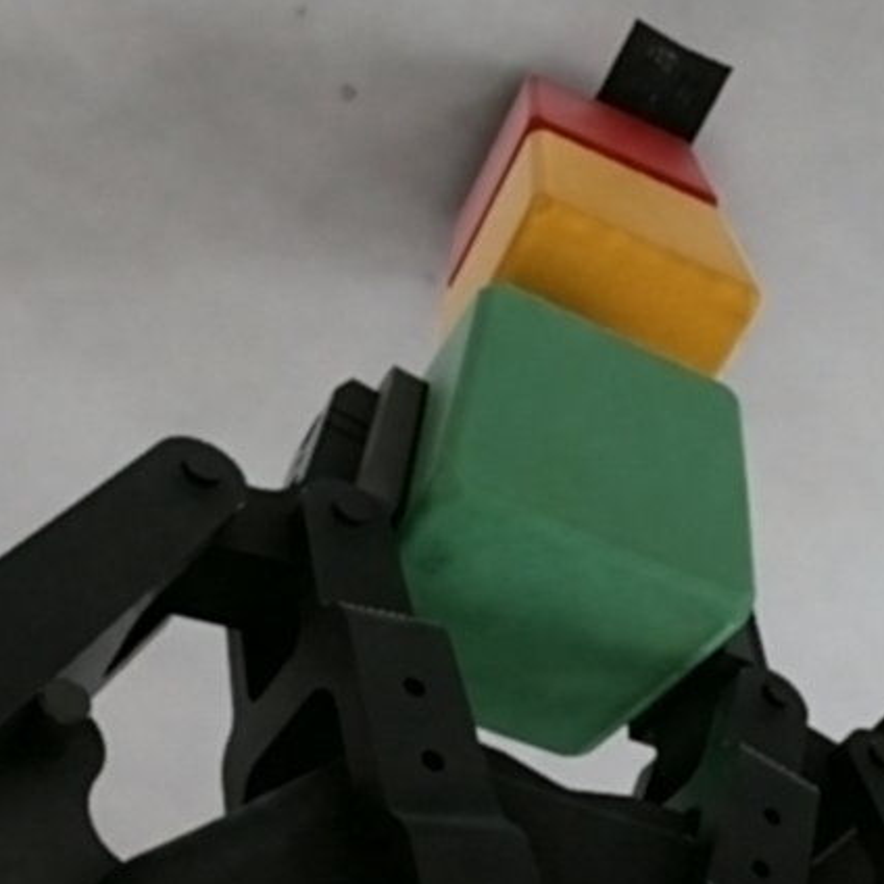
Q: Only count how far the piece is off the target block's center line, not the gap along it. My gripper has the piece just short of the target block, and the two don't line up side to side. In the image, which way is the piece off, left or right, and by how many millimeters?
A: Left, 9 mm
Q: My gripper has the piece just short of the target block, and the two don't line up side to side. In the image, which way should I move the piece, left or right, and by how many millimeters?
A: Right, 9 mm
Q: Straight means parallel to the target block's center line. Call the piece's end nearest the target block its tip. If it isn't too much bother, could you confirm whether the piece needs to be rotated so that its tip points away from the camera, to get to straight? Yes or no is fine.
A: Yes
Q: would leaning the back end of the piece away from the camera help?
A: no
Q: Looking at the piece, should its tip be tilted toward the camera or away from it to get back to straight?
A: away
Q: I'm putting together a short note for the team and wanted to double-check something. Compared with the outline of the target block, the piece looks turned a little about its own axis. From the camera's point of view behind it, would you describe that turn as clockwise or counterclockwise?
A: Clockwise
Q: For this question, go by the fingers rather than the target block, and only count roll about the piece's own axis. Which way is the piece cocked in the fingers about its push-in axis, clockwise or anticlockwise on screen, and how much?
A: anticlockwise, 2°
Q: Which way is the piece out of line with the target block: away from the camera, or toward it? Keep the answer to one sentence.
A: It is out of line away from the camera.
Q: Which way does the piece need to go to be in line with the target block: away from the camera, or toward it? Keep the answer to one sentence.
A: It needs to go toward the camera.
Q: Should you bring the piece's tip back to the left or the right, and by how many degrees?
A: The left, 7°
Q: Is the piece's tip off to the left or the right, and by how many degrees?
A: The right, 7°
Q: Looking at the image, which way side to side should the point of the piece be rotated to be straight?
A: Left
